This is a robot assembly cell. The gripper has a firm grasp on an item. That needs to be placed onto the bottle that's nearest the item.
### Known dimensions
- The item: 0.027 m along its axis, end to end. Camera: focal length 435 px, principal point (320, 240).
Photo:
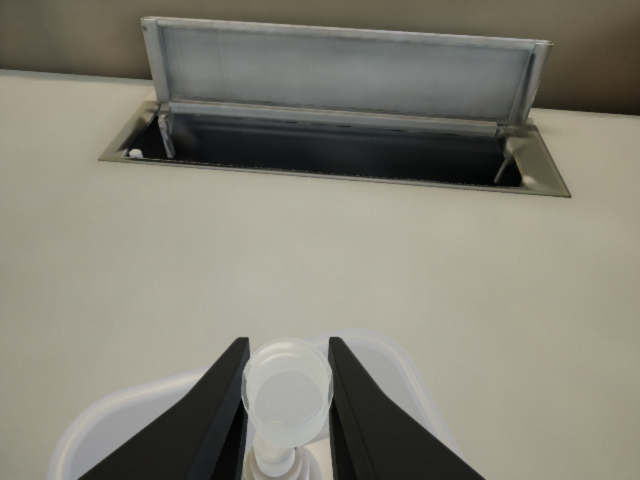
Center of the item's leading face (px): (289, 405)
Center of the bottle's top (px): (273, 440)
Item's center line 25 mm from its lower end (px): (287, 383)
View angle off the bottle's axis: 21 degrees
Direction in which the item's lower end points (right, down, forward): [-0.05, 0.53, 0.85]
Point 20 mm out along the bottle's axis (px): (270, 414)
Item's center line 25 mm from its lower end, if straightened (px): (286, 359)
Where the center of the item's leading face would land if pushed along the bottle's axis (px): (291, 444)
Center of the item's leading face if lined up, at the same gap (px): (268, 401)
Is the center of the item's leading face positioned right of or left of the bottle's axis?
Right
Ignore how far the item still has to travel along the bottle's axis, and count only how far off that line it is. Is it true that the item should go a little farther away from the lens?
Yes
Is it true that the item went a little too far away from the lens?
No
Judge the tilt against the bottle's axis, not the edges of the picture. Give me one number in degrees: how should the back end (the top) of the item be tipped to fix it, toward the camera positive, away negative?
-13°
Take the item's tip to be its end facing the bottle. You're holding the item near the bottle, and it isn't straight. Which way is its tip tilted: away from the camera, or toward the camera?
away
